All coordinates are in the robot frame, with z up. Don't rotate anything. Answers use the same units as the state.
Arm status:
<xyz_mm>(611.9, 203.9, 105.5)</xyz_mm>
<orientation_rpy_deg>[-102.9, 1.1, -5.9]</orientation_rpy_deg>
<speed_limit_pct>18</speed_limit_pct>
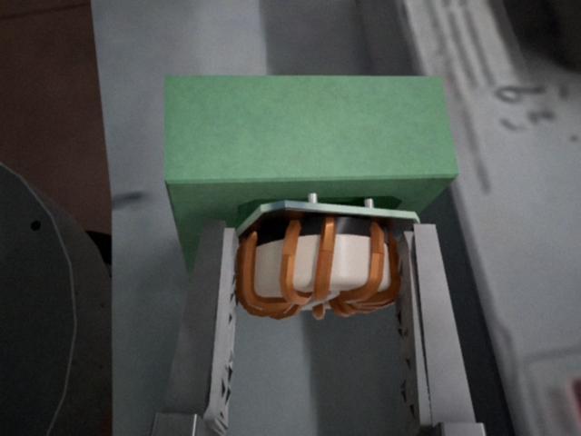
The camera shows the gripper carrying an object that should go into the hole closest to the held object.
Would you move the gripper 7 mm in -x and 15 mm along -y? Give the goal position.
(604.9, 188.9, 105.5)
